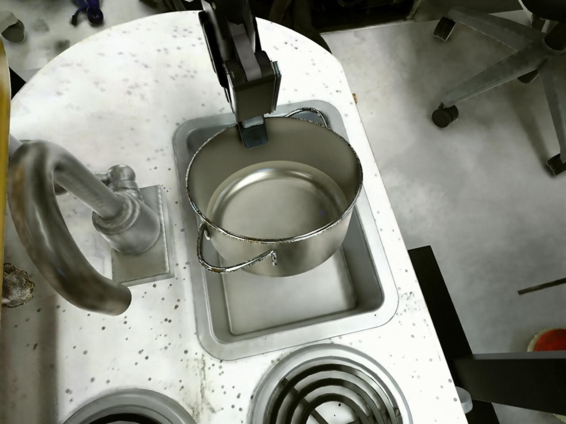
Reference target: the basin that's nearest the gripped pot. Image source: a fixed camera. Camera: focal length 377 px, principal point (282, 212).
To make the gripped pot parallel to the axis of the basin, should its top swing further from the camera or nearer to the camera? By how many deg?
nearer, 17°

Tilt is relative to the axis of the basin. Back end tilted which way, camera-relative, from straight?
Away from the camera.

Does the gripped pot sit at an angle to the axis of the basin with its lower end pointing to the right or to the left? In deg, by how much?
right, 5°

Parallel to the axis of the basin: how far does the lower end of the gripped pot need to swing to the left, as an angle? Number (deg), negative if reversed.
5

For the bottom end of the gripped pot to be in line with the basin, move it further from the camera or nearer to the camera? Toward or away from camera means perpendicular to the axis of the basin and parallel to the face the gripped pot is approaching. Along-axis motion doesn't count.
further

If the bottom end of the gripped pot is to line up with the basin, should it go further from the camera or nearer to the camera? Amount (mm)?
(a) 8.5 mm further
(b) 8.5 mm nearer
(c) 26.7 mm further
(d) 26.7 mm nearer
c

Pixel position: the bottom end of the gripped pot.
(278, 221)

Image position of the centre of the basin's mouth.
(276, 212)

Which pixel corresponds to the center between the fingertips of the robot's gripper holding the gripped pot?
(255, 141)

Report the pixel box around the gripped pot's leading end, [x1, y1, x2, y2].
[217, 178, 339, 274]

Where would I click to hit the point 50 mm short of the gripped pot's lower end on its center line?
(274, 181)

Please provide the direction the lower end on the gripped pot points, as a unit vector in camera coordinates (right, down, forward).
[0.04, 0.63, 0.78]

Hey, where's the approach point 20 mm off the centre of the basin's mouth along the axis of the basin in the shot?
(276, 204)

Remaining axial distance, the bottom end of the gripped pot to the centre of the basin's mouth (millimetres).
Hard to tell at this size: roughly 25 to 64 mm. A closer look would settle it.

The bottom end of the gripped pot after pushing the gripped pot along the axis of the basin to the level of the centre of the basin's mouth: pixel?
(277, 237)

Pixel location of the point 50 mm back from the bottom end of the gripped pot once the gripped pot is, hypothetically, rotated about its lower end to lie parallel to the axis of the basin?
(279, 197)
